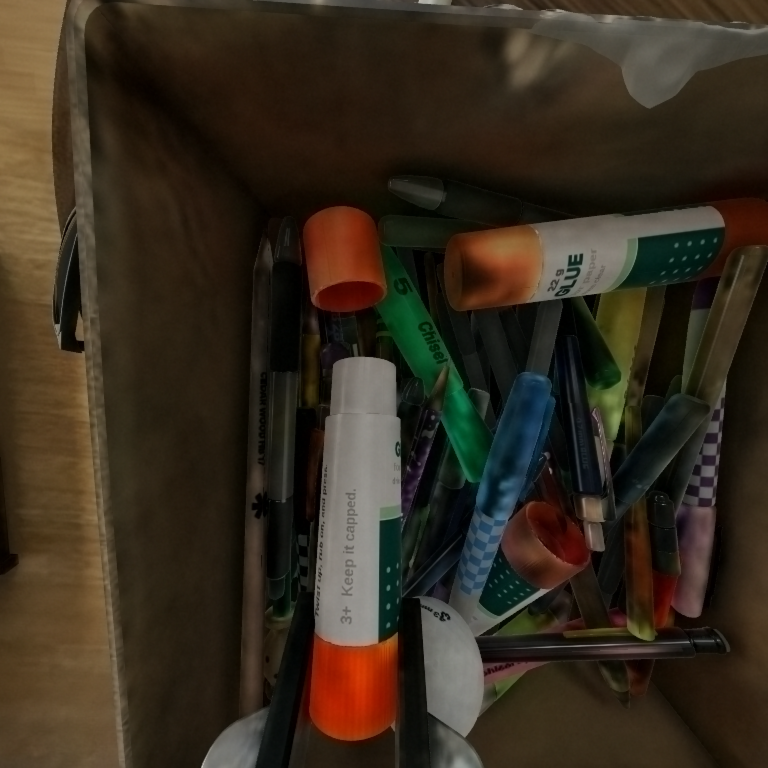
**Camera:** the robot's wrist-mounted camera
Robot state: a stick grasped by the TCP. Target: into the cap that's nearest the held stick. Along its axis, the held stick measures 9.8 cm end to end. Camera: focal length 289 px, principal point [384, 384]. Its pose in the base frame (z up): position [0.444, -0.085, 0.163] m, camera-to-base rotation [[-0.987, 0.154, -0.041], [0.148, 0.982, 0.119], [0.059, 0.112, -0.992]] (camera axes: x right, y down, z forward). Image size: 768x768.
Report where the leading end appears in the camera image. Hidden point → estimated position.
[364, 368]
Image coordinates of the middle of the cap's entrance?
[349, 297]
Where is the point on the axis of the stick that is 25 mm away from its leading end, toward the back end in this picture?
[362, 435]
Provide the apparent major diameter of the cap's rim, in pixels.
69
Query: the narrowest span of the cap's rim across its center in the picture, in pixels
28
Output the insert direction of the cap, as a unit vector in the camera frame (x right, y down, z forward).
[-0.16, -0.98, 0.10]
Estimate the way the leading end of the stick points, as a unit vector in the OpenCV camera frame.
[0.01, -0.96, 0.27]
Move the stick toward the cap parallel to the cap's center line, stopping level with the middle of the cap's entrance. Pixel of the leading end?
[355, 308]
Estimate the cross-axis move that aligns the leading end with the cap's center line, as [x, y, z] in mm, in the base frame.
[1.2, -2.3, 9.9]
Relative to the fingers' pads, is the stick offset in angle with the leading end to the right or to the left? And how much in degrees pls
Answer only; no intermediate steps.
2° left
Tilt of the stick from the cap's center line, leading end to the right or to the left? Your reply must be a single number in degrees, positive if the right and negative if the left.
10
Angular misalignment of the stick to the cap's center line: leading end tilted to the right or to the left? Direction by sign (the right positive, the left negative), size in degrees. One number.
10
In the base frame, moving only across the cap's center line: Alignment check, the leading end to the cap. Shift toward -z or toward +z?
+z
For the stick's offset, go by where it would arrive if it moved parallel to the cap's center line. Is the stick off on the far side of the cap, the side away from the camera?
Yes
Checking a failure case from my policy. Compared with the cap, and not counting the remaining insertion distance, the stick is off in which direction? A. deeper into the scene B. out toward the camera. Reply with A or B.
A
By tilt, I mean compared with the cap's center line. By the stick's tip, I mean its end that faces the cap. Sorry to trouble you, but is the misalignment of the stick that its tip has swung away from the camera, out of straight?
Yes
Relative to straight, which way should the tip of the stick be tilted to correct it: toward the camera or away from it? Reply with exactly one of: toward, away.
toward
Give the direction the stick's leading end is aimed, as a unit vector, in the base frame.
[-0.17, -0.91, -0.38]
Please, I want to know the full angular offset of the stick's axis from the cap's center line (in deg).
14
